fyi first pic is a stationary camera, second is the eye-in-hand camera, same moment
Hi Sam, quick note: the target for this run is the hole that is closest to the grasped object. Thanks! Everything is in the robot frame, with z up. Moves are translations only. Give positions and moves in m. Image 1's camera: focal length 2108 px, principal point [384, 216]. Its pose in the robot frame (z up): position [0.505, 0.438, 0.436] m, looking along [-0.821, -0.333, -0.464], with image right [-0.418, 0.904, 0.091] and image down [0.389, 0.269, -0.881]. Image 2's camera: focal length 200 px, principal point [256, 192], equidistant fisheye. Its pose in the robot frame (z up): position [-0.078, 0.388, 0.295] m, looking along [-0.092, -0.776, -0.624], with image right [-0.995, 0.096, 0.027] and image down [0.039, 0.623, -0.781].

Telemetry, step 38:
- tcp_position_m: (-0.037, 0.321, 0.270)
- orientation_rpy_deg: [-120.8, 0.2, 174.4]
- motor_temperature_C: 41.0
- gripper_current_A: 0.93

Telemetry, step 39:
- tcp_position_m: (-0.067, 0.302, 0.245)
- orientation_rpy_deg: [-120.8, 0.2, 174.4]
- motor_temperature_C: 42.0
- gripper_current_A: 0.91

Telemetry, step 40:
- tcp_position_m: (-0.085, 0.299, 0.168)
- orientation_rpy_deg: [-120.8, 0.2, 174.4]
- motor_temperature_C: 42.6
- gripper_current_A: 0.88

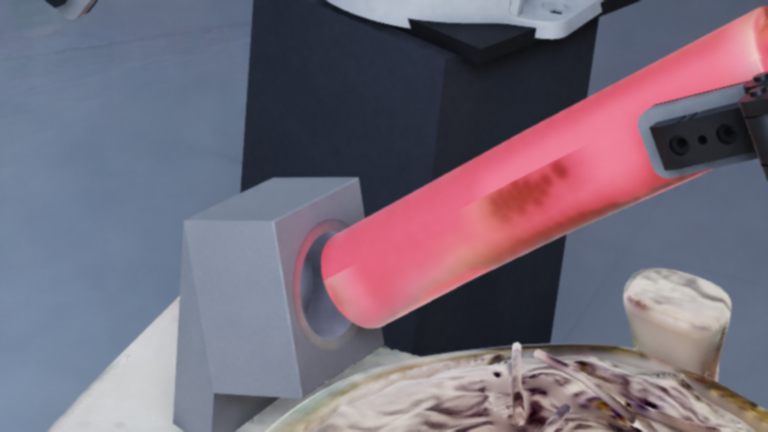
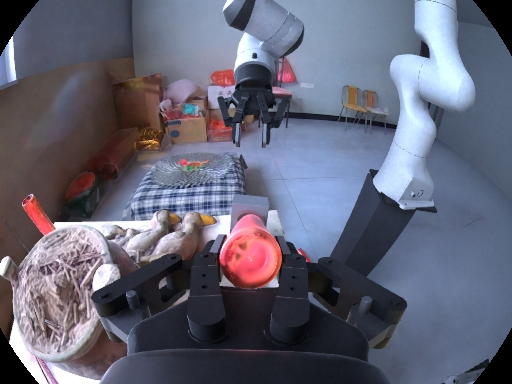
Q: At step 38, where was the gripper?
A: (-0.037, 0.321, 0.270)
